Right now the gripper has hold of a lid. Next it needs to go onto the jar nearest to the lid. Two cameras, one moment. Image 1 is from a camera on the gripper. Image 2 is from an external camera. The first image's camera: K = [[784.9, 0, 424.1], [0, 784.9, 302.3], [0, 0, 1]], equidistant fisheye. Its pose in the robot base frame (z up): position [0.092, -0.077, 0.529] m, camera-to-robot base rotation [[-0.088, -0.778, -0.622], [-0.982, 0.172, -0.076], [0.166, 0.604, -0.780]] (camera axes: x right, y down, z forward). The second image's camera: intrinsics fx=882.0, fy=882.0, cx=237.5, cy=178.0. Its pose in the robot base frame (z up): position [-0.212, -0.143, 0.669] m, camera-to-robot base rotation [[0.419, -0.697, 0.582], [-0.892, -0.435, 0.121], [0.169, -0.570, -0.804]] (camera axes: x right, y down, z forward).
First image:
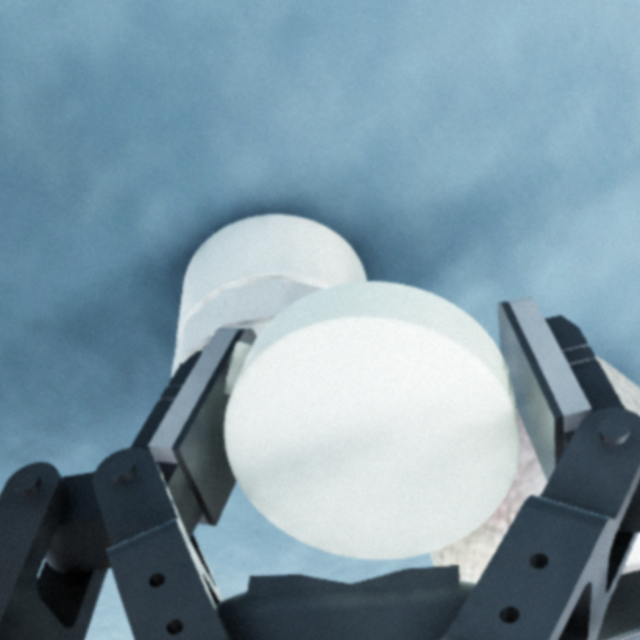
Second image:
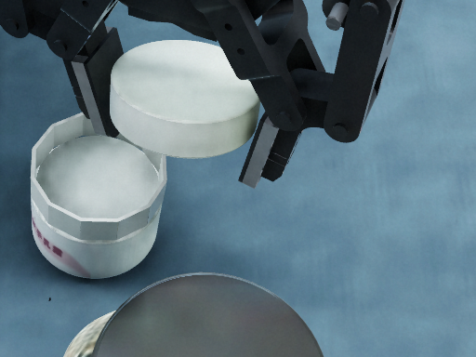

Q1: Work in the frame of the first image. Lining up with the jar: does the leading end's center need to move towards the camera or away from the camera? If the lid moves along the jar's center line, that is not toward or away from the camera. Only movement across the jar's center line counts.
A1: Away
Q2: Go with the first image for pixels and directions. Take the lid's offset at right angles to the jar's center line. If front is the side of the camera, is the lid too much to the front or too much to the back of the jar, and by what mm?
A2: Too much to the front, 21.3 mm.
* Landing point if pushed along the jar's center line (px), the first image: [362, 323]
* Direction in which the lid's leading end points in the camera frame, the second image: [-0.12, 0.78, 0.62]
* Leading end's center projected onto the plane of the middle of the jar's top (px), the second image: [176, 156]
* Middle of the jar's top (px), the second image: [99, 164]
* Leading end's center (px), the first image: [376, 405]
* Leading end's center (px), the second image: [184, 114]
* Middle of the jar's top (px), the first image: [278, 400]
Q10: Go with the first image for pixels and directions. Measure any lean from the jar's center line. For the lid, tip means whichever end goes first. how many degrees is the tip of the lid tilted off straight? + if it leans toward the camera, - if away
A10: -13°
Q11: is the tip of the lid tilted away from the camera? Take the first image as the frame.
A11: yes
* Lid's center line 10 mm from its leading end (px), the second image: [186, 91]
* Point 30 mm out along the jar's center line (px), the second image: [103, 115]
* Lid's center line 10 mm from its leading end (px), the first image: [372, 434]
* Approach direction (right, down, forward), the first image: [-0.17, -0.60, 0.78]
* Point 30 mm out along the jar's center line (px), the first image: [283, 499]
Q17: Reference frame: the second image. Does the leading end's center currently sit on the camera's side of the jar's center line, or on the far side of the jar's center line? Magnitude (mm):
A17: 8.7 mm to the far side
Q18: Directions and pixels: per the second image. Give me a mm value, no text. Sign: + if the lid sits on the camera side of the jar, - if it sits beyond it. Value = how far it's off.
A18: -8.7
